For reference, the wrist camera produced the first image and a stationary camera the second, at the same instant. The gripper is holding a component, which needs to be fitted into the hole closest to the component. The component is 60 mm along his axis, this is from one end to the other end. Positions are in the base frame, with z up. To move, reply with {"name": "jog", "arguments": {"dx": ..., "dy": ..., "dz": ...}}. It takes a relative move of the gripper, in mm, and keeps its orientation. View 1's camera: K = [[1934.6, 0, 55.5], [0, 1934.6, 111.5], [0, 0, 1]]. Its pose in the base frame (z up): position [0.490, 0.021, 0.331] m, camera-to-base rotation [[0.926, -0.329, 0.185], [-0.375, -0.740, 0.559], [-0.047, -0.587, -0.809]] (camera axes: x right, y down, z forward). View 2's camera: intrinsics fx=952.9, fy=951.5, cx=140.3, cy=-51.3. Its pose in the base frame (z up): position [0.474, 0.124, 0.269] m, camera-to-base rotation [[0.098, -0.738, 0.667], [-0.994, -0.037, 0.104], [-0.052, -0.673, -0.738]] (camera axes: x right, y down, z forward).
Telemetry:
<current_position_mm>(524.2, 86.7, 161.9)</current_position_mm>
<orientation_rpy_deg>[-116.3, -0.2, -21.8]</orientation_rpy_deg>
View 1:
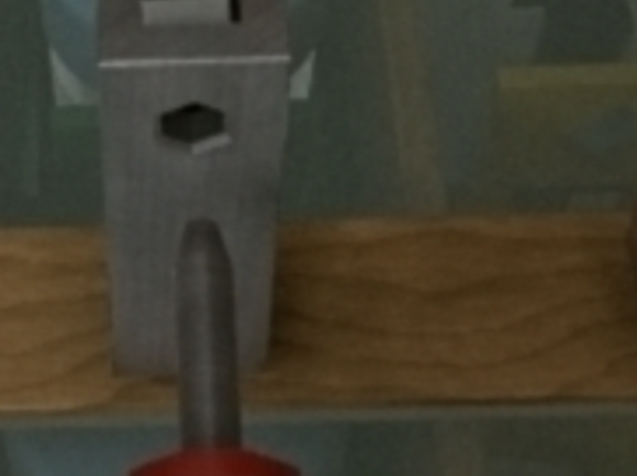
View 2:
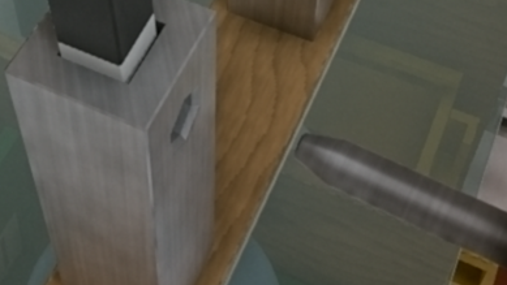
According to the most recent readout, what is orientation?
[-116.3, -0.2, -21.8]
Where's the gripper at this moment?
(524.2, 86.7, 161.9)
